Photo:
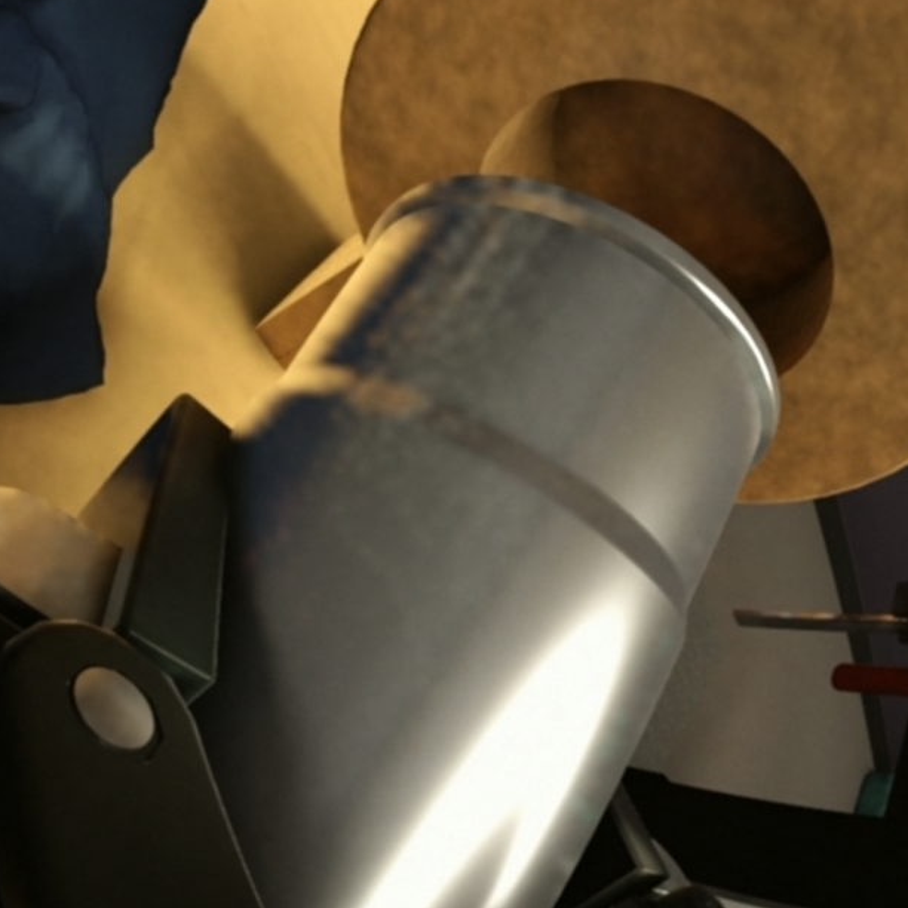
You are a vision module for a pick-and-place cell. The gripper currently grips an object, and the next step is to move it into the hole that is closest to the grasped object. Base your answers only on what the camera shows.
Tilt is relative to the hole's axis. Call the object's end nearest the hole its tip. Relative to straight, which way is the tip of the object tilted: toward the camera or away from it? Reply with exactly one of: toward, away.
toward
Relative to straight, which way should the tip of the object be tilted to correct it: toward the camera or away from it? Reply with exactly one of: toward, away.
away
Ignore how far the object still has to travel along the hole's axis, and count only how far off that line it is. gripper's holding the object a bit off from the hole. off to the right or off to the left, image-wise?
to the left
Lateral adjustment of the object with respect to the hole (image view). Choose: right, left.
Right
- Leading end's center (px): (560, 356)
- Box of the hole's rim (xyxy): [475, 79, 832, 400]
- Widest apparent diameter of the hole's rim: 378 px
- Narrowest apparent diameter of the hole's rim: 296 px
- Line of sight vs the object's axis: 58°
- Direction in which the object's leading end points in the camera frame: [0.45, -0.78, 0.44]
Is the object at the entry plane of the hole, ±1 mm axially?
No
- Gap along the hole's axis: 26 mm
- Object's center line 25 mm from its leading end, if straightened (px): (466, 502)
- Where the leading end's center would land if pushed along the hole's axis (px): (628, 250)
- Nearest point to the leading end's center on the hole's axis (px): (578, 367)
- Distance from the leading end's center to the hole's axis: 3 mm
